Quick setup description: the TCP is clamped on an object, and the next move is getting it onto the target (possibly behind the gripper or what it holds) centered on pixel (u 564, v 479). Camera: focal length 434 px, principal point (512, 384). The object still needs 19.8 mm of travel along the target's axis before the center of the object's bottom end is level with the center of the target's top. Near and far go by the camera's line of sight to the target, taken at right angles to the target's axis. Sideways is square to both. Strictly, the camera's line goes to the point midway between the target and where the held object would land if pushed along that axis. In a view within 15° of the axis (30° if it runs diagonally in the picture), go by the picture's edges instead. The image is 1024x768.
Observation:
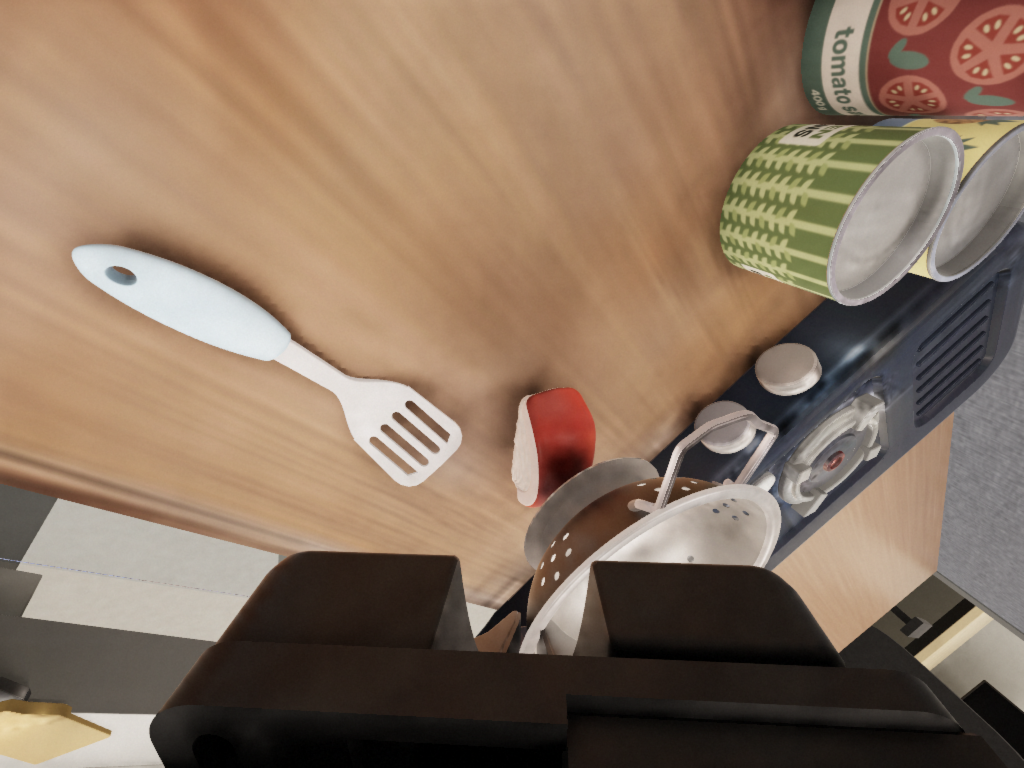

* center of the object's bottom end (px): (594, 518)
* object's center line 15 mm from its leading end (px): (617, 548)
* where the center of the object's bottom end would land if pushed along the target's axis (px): (568, 483)
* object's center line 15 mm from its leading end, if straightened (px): (617, 548)
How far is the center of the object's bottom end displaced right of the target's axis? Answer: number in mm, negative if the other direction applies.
0.4
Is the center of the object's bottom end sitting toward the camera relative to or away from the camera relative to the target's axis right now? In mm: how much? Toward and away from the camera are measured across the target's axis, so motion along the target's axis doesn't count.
away, 4.2 mm
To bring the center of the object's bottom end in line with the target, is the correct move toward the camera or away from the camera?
toward
